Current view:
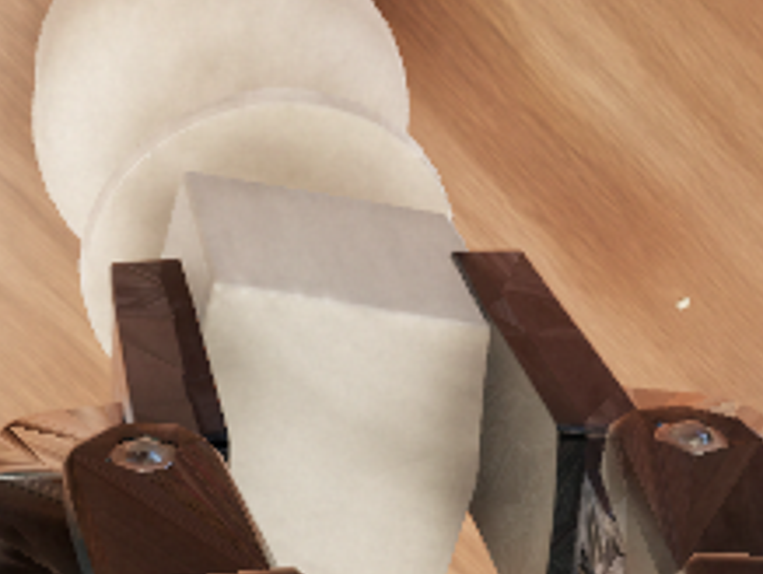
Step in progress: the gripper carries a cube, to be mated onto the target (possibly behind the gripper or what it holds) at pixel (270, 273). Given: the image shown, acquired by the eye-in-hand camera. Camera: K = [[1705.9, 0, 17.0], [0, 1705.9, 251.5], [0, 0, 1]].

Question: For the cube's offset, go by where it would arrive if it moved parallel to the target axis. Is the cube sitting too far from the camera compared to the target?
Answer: Yes
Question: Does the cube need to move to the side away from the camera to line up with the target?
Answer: No
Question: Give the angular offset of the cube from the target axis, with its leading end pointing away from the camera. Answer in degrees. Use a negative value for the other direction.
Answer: 8
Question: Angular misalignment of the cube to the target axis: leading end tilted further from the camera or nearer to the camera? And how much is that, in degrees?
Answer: further, 8°
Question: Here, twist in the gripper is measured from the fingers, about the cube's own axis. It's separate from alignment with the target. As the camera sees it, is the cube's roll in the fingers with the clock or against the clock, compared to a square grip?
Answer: with the clock
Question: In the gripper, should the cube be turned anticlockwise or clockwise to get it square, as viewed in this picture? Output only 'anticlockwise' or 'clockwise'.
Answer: anticlockwise
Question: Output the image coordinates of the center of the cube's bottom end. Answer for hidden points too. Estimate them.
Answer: (282, 313)
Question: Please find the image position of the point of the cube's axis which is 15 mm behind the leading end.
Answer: (303, 375)
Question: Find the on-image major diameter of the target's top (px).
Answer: 378 px
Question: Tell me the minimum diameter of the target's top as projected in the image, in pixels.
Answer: 317 px
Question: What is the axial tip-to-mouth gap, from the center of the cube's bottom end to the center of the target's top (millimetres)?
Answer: 5.2 mm
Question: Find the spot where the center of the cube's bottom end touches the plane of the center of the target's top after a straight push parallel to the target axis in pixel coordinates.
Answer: (274, 288)
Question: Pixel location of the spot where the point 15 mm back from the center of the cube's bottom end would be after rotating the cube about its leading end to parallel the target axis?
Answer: (308, 393)
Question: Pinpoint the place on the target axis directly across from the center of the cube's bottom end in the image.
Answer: (278, 298)
